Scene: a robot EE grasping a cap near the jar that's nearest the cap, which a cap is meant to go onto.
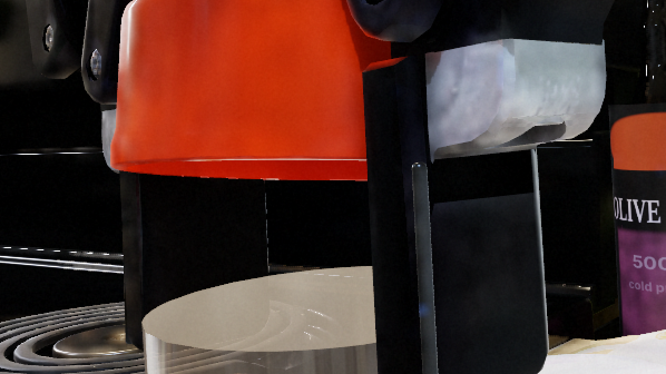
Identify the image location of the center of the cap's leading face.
(329,173)
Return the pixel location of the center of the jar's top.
(332,298)
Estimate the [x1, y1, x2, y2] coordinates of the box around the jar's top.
[144, 265, 514, 346]
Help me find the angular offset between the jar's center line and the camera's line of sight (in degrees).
79°
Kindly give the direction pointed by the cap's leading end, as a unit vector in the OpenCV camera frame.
[0.00, 0.99, -0.11]
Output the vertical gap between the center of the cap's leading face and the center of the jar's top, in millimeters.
17.6 mm
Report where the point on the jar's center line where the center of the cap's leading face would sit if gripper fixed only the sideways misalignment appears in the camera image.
(326,173)
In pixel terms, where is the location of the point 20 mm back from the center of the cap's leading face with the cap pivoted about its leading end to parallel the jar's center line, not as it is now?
(321,30)
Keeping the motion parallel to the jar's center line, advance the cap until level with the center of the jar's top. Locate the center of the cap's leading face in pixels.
(335,299)
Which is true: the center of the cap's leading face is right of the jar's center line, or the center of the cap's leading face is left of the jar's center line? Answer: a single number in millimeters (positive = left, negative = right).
-0.4
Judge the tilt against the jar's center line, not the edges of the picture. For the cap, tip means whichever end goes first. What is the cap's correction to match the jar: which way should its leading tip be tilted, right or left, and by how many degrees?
Right, 4 degrees
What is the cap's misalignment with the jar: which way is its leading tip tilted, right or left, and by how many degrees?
Left, 4 degrees
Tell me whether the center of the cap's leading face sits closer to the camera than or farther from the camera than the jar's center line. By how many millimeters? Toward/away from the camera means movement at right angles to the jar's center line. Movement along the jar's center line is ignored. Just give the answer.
Closer, 0.6 mm
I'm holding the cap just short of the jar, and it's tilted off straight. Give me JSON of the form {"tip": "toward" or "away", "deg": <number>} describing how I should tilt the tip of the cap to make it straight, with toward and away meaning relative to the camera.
{"tip": "away", "deg": 7}
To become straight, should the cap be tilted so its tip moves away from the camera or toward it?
It should be tilted so its tip moves away from the camera.
